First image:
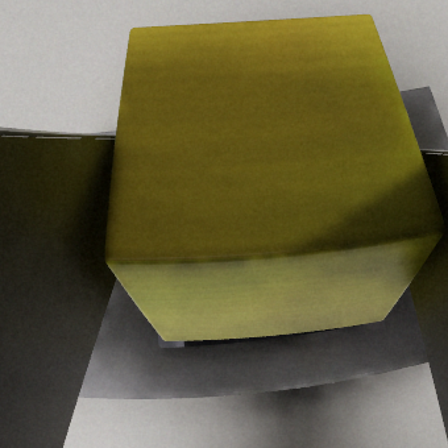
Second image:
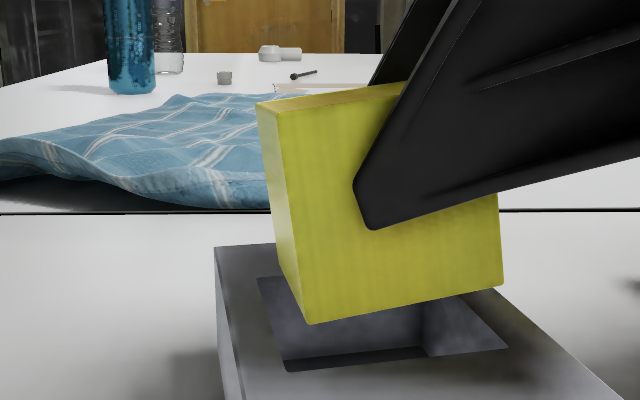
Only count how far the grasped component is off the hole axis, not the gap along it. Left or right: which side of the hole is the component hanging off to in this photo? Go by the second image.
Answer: right
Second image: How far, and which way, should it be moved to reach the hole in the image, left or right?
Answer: 2.8 mm left
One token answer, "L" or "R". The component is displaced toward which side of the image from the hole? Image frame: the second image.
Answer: R
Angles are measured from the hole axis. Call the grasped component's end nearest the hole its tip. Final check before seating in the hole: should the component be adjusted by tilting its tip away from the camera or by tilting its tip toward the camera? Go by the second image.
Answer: It should be adjusted by tilting its tip 3° away from the camera.
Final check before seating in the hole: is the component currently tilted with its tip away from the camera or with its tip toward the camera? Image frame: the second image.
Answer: It is tilted with its tip 3° toward the camera.
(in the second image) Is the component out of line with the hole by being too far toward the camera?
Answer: No
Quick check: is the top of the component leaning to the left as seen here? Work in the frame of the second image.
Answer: Yes.
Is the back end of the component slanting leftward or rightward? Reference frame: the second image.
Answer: It slants leftward.
